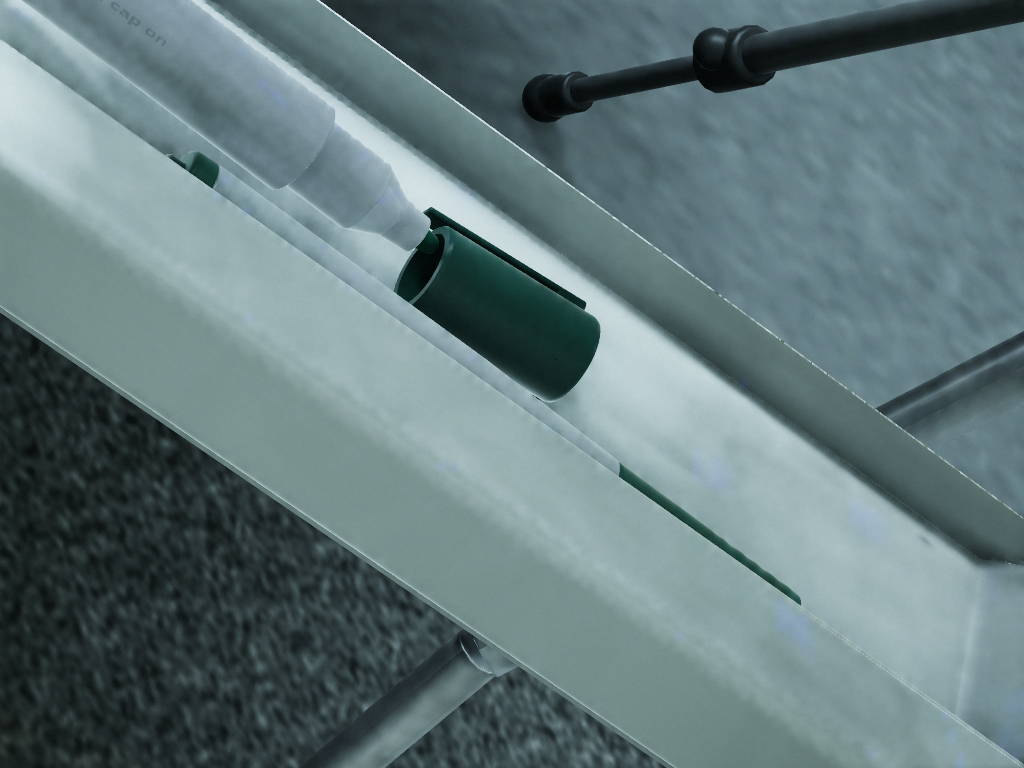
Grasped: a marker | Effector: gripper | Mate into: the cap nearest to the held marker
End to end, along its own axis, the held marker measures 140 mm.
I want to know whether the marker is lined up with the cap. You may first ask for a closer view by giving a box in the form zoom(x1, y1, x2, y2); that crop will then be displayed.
zoom(280, 90, 520, 330)
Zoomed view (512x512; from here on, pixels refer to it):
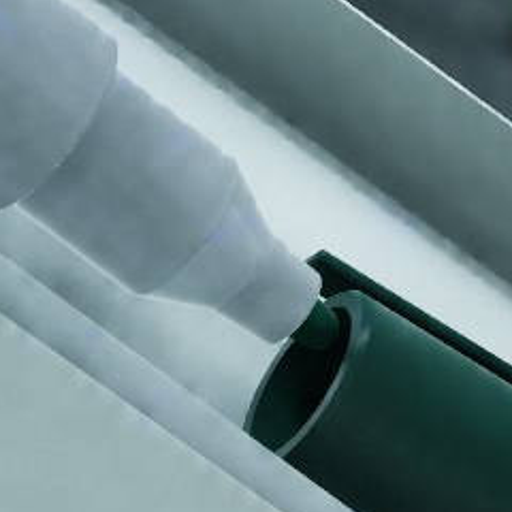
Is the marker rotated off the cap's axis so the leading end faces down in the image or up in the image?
down
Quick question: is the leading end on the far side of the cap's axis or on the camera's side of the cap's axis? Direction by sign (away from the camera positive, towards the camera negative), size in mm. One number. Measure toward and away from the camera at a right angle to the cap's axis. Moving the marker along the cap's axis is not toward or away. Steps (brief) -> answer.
Leading end at (331, 338), cap at (300, 381)
Gap along the axis ≈ 0.8 mm
Pushed straight in, it lands at (339, 343)
Its miss has a component of 13.5 px towards the camera
Scale that way ≈ 4.18 px/mm
Offset = 13.5 / 4.18 = 3.2 mm
Answer: -3.2
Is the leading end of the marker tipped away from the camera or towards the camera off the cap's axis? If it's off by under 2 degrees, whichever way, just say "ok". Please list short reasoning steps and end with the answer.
If it were straight, the marker would be seen about 70° from end-on
It's seen about 70° from end-on
Its tail end leans 70 - 70 = 0°
Answer: ok
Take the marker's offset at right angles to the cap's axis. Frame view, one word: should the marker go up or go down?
down
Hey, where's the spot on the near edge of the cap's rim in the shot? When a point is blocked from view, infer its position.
(325, 396)
